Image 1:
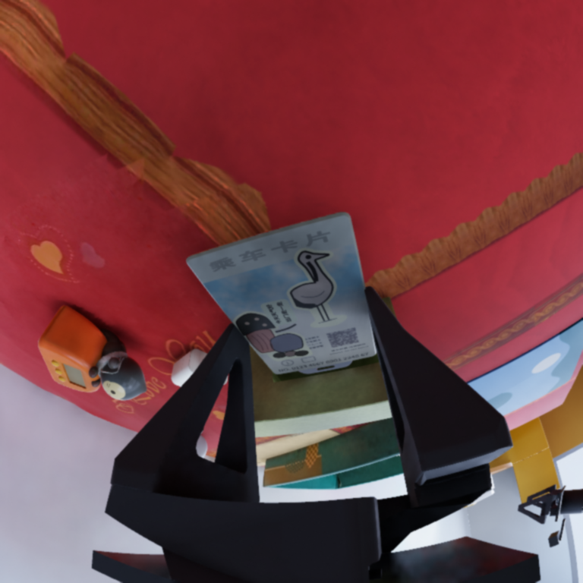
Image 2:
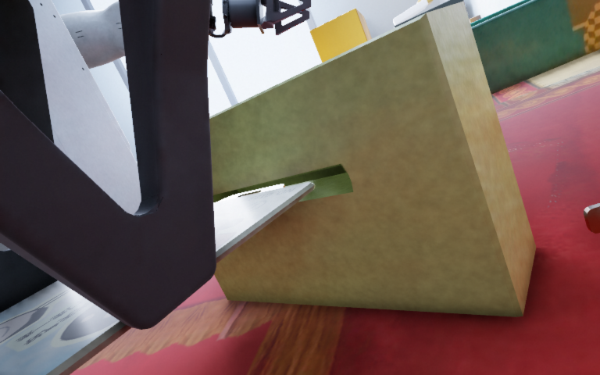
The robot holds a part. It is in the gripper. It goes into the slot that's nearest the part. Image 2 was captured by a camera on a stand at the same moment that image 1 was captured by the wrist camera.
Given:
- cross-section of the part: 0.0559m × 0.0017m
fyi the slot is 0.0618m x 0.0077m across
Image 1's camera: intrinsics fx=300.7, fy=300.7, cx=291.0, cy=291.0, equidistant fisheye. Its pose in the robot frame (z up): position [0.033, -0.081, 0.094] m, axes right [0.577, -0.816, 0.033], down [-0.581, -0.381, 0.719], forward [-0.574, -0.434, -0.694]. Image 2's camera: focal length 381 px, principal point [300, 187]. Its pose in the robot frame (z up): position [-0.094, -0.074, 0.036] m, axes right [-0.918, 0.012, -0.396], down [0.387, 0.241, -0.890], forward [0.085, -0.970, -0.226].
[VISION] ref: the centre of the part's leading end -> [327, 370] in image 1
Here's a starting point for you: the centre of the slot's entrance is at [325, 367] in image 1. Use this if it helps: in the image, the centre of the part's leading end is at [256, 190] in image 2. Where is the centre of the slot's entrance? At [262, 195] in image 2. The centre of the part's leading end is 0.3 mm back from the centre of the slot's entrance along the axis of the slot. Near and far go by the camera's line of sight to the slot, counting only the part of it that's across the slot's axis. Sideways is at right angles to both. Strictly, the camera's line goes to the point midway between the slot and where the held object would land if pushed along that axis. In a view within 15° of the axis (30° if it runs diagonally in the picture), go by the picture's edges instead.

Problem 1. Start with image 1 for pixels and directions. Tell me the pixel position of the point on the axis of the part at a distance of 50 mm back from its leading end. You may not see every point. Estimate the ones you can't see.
[301, 319]
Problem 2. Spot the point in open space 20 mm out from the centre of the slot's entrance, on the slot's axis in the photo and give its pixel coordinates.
[316, 349]
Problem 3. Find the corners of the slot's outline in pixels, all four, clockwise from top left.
[272, 370], [378, 349], [381, 361], [272, 382]
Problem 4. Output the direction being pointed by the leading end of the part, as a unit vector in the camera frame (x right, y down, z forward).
[0.30, 0.63, 0.71]
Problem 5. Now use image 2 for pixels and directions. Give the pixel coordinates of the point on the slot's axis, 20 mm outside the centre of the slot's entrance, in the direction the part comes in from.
[214, 230]
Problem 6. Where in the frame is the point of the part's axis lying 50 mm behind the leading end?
[95, 291]
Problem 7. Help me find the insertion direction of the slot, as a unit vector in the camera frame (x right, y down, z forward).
[0.55, -0.43, 0.72]
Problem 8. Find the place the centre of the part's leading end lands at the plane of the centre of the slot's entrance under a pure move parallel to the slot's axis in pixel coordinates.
[257, 189]
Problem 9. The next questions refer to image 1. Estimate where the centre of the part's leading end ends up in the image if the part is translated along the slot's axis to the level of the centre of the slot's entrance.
[327, 370]
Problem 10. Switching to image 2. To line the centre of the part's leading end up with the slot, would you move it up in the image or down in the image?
Down
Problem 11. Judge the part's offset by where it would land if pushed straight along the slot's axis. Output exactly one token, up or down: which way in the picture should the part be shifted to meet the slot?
down
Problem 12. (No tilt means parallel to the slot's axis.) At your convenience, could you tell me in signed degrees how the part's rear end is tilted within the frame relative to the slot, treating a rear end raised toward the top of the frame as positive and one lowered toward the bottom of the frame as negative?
+2°
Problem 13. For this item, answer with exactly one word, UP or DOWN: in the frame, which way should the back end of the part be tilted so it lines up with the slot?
DOWN
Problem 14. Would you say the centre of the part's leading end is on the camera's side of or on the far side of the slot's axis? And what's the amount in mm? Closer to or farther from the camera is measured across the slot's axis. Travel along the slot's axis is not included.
Far side, 0.4 mm
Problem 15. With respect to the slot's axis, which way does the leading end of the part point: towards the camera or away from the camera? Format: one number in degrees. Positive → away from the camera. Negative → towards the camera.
1
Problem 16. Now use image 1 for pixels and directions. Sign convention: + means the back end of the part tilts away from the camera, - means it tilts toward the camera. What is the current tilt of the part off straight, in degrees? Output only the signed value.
-2
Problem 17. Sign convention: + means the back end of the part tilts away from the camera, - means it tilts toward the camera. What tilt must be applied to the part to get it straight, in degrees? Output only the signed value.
+2
